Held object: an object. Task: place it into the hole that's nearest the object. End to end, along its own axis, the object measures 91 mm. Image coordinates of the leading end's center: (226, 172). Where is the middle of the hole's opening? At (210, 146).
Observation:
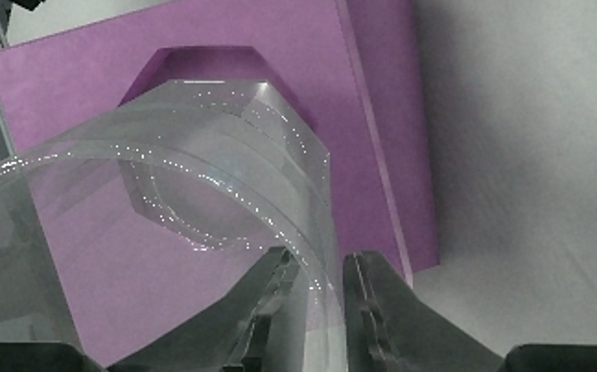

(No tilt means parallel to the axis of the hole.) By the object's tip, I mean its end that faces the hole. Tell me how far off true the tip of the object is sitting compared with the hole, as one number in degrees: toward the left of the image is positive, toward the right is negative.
2°

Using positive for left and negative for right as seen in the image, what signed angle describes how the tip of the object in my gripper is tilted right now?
2°

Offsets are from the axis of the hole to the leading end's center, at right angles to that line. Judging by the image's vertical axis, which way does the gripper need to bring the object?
Up

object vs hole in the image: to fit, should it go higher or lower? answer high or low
high

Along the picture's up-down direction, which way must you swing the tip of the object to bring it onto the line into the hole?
Downward

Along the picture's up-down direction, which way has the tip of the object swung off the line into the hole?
Upward

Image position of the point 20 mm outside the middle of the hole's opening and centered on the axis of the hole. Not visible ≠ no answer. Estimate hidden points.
(192, 158)

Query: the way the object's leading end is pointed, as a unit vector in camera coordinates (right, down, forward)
[0.10, -0.36, 0.93]

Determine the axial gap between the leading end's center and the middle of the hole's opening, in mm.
8 mm

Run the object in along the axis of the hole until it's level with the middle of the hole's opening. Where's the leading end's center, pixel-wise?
(232, 166)

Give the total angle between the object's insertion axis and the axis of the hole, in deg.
10°
